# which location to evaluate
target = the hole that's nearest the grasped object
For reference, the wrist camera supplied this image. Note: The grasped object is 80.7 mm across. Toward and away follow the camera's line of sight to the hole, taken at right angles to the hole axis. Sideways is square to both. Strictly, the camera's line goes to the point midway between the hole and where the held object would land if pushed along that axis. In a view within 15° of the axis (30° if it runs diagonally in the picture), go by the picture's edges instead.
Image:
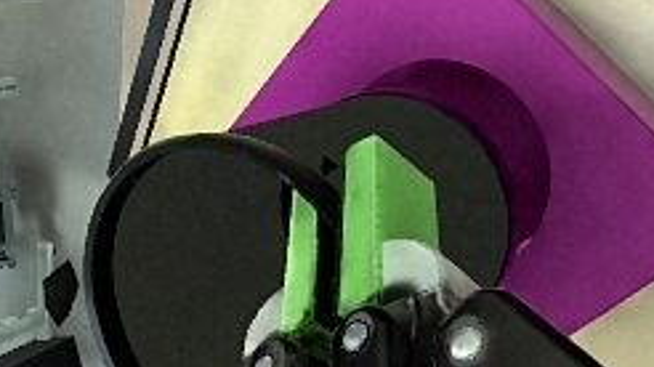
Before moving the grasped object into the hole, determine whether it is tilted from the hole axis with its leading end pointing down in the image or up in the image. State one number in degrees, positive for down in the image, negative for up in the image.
-1

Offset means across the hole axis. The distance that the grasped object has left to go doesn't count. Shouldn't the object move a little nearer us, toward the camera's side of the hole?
Yes

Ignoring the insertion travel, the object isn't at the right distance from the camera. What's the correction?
Bring it closer to the camera.

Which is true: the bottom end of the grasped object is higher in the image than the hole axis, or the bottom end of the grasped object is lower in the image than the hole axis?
lower

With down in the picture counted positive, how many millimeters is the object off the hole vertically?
5.0 mm

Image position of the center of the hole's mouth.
(433, 173)

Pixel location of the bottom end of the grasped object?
(396, 210)

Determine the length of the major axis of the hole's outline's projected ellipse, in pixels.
226 px

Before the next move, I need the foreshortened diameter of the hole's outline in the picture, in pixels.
210 px

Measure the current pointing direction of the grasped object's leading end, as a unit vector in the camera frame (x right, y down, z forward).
[0.51, -0.21, 0.83]

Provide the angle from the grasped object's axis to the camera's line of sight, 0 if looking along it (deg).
27 degrees

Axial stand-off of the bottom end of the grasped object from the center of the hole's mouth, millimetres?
29.8 mm

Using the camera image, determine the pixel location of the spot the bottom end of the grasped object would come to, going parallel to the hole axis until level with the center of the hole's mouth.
(428, 191)
